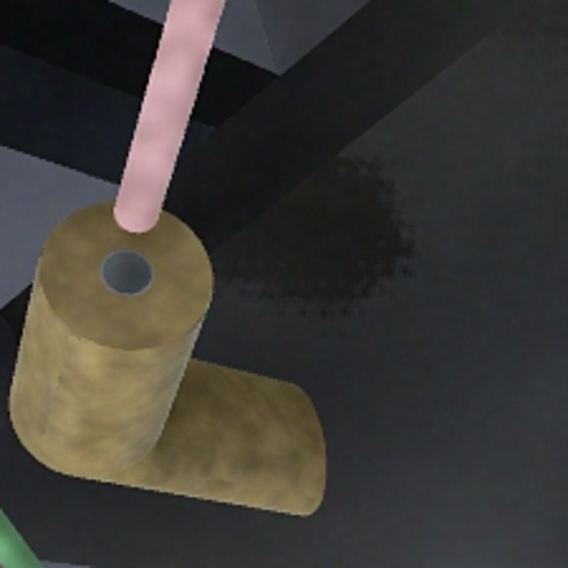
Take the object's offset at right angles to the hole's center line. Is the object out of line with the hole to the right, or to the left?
left
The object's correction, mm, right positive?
1 mm
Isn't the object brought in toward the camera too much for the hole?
No
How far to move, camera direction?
3 mm toward the camera.
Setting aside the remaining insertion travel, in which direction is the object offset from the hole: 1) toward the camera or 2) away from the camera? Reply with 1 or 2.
2
